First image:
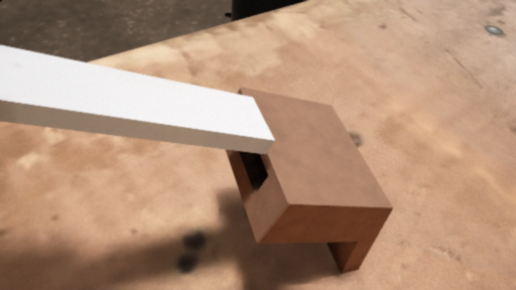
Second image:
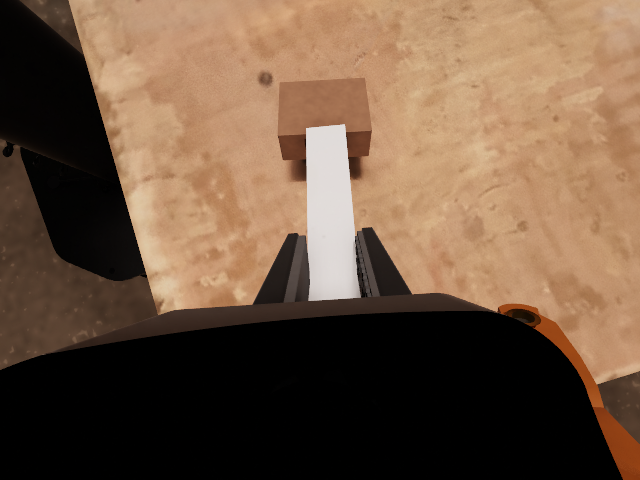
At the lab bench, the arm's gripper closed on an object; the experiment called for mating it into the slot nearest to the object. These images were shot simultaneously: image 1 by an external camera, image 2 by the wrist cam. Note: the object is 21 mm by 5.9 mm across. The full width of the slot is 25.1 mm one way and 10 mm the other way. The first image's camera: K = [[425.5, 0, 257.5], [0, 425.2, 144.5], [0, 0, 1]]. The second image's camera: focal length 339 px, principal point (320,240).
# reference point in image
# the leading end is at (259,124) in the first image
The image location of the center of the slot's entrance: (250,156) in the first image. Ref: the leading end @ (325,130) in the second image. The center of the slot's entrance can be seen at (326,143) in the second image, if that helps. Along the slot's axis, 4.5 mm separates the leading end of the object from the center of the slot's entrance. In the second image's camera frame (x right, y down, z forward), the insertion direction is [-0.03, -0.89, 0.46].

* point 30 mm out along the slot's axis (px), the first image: (167,148)
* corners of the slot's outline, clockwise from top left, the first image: (246,121), (268,175), (254,194), (235,140)
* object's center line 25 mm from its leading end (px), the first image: (186,112)
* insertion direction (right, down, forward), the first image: [0.85, 0.10, 0.52]
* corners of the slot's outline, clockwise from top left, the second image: (304,138), (347,136), (347,148), (305,150)
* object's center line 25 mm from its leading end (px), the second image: (327,165)
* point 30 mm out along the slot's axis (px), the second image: (328,185)
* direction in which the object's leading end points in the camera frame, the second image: [-0.03, -0.88, 0.48]
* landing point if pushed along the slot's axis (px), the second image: (325,124)
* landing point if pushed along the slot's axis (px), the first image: (270,126)

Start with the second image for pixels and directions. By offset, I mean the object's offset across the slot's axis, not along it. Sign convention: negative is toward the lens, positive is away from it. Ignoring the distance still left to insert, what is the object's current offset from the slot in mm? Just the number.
-15

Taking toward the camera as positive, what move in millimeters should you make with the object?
-15 mm

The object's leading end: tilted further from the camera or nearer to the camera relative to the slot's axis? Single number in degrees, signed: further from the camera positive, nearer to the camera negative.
+1

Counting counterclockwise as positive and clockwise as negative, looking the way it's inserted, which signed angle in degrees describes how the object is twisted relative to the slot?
3°

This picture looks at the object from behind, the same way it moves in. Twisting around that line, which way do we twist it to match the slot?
Clockwise.

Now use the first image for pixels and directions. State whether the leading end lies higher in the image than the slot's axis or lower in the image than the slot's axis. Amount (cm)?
1.1 cm higher

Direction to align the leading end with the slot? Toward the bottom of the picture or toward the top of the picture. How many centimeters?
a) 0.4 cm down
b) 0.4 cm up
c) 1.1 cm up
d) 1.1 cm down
d
